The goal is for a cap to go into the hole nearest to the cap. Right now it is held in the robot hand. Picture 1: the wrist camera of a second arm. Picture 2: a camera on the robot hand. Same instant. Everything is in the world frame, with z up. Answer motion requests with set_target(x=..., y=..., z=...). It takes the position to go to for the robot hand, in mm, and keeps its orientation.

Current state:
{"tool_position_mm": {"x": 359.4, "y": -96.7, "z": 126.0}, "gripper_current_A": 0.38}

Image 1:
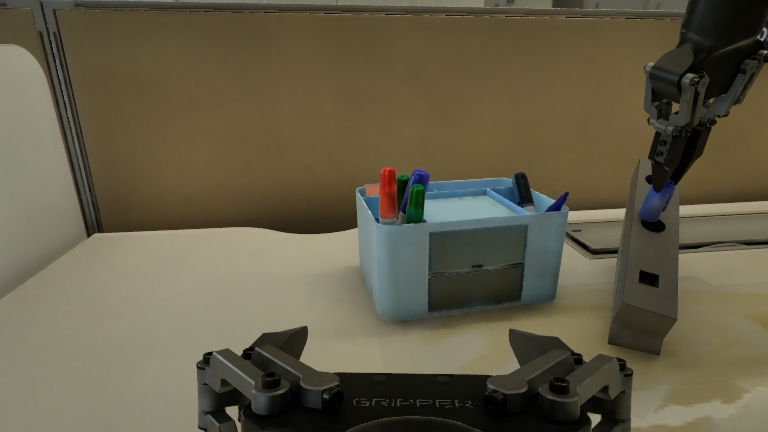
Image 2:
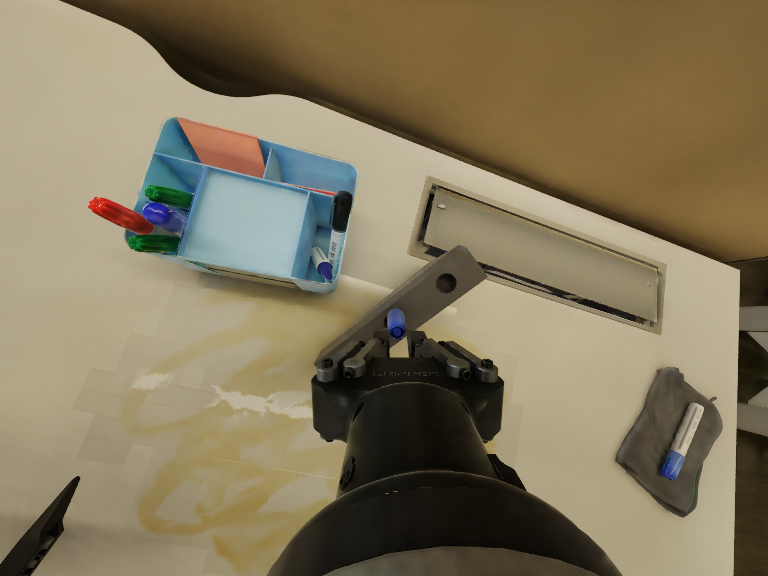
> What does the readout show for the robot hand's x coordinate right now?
359.4
